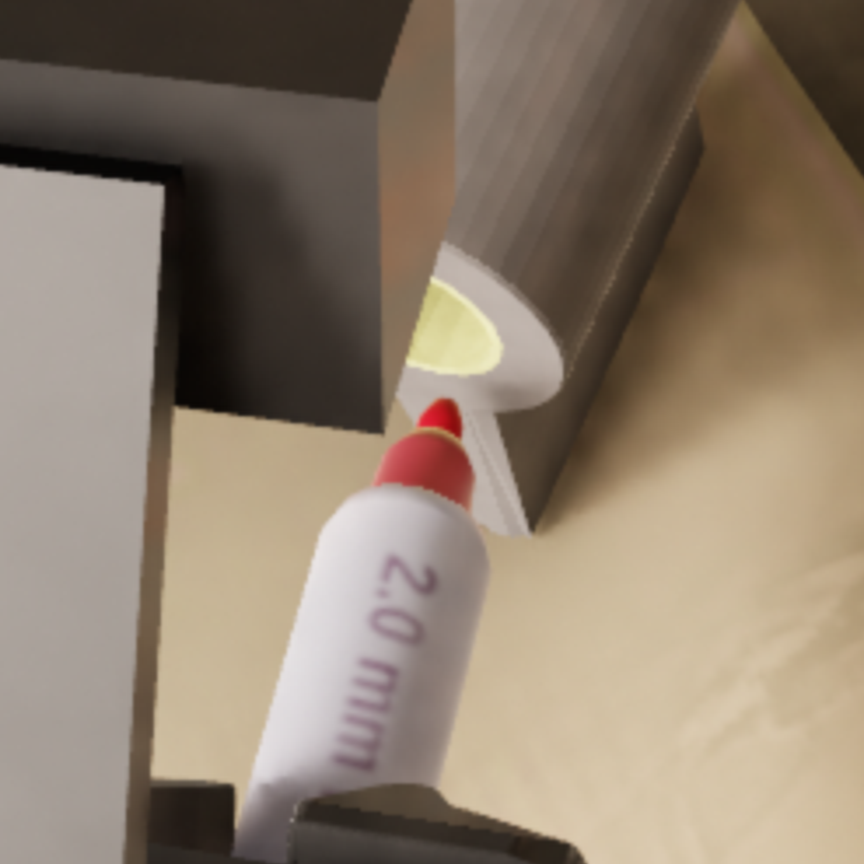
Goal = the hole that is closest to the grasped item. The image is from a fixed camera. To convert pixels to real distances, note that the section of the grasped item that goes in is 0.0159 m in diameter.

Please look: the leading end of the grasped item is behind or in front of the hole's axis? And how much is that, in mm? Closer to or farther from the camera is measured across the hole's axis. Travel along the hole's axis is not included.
7 mm behind
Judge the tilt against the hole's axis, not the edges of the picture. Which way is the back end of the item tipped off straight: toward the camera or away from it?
The back end is tipped toward the camera.
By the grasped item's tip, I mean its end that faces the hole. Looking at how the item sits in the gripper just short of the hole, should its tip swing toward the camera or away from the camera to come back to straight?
Its tip should swing 18.1° toward the camera.
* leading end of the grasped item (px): (446, 402)
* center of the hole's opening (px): (400, 312)
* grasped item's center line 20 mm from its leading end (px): (404, 560)
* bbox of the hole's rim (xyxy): [310, 255, 491, 368]
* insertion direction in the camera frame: [0.45, -0.79, 0.42]
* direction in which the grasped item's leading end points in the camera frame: [0.28, -0.67, 0.69]
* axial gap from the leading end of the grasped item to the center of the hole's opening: 3 mm
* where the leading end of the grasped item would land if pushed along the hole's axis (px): (460, 374)
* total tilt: 19.5°
